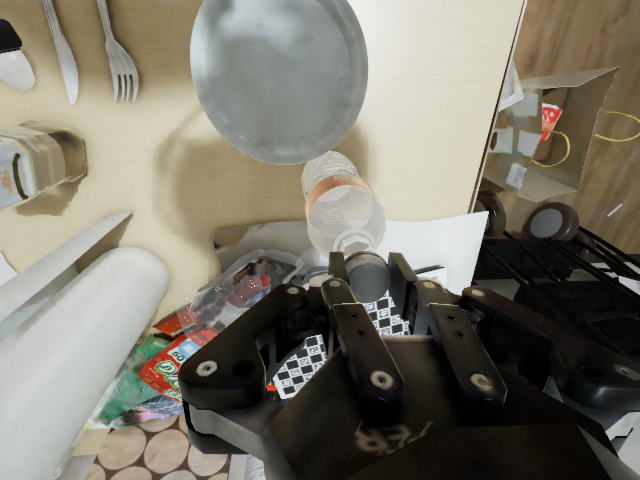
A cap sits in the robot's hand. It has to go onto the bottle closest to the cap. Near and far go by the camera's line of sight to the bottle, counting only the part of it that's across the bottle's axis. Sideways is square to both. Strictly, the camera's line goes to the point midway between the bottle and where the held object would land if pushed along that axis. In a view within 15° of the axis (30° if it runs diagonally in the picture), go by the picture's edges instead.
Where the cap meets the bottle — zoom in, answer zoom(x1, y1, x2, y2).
zoom(300, 190, 430, 320)
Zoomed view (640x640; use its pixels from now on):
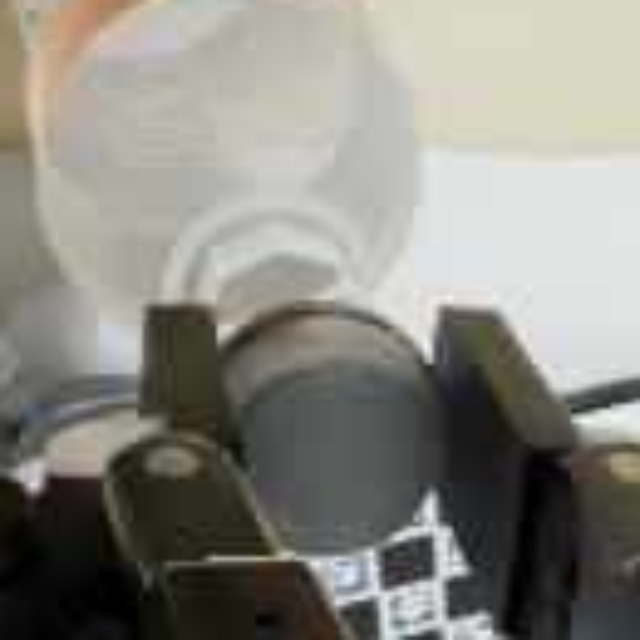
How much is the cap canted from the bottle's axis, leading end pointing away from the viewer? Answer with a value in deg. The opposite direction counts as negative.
9
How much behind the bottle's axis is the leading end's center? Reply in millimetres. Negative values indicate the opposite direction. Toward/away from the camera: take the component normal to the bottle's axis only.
-5.0
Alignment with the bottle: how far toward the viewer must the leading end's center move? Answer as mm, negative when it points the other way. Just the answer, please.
-5.0
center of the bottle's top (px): [280, 319]
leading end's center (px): [314, 416]
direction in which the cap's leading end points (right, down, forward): [-0.02, -0.32, 0.95]
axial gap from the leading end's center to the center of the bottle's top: 30.5 mm
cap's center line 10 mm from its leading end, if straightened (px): [333, 466]
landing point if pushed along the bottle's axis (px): [267, 291]
